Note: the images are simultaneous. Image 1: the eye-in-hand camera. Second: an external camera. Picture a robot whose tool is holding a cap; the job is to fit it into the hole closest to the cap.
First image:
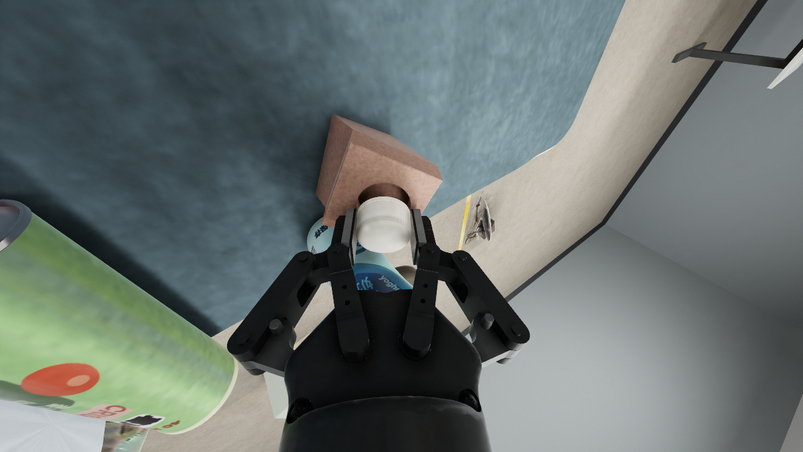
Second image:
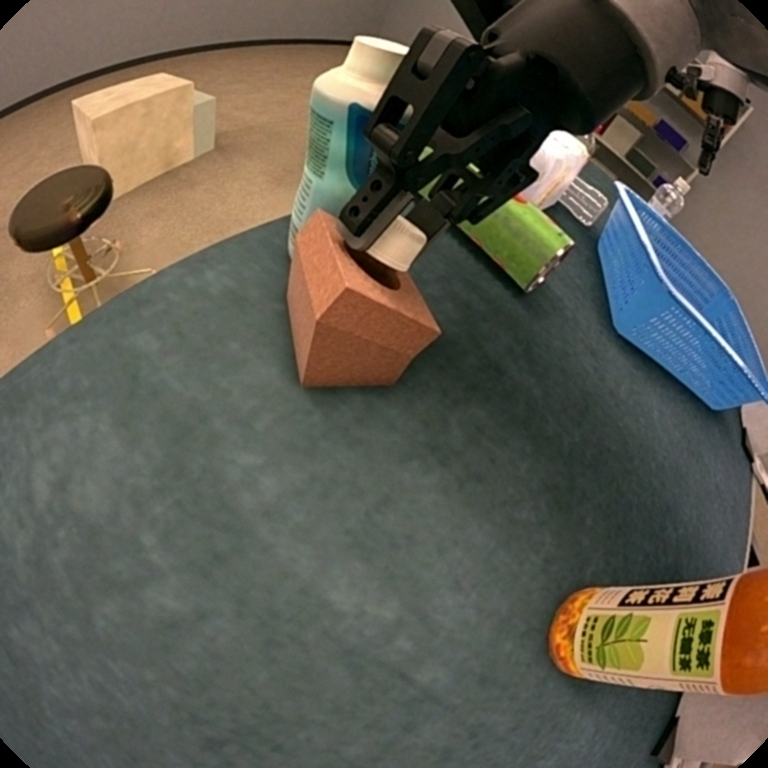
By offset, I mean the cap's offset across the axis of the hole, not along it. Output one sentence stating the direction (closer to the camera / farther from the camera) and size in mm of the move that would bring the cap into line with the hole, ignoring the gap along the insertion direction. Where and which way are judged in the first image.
Move it 4 mm closer to the camera.
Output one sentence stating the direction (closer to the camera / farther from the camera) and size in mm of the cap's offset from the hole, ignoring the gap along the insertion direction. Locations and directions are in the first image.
The cap is 4 mm farther from the camera.
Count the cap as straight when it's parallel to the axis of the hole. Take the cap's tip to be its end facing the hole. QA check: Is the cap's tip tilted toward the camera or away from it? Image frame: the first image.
The tip is tilted 10° toward the camera.
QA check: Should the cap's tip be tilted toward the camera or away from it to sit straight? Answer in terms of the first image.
The tip should be tilted 10° away from the camera.
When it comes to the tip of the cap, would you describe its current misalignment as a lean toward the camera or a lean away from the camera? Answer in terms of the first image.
Toward
